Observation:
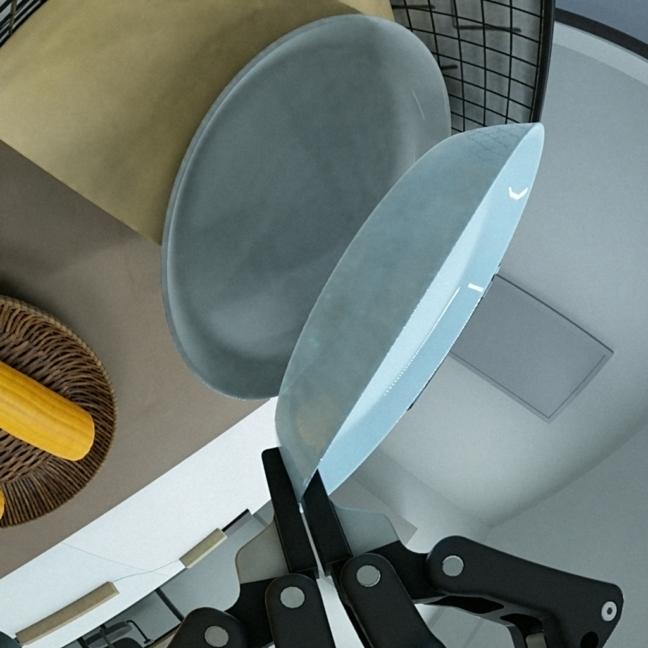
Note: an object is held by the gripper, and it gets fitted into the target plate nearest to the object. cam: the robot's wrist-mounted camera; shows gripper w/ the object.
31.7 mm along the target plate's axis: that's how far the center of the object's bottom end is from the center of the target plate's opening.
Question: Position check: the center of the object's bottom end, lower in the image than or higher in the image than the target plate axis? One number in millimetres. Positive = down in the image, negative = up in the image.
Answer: 20.1
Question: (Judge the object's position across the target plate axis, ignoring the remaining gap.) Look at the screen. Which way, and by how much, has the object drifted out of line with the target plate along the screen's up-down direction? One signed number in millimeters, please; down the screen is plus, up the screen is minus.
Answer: +20.1 mm
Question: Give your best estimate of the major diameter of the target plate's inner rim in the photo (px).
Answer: 402 px
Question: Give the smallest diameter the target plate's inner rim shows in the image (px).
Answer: 244 px
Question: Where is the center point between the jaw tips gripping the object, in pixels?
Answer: (286, 459)
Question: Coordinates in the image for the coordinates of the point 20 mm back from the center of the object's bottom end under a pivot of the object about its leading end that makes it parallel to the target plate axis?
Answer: (443, 331)
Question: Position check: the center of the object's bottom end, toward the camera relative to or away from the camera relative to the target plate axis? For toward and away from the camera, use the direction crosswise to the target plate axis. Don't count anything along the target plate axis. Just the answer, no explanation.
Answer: Away
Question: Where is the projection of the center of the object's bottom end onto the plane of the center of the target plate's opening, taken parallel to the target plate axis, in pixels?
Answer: (350, 275)
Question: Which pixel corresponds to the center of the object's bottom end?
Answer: (405, 308)
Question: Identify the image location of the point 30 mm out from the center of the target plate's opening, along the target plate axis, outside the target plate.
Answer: (418, 262)
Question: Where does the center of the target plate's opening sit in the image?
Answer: (361, 233)
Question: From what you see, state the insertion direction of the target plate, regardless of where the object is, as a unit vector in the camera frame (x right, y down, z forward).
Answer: [-0.74, -0.52, 0.43]
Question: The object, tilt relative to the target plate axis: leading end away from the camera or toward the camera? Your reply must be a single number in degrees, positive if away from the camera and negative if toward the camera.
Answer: -1
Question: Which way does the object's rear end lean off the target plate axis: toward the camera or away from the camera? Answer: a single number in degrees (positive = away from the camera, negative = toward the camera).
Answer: 1
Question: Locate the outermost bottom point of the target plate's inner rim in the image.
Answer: (275, 395)
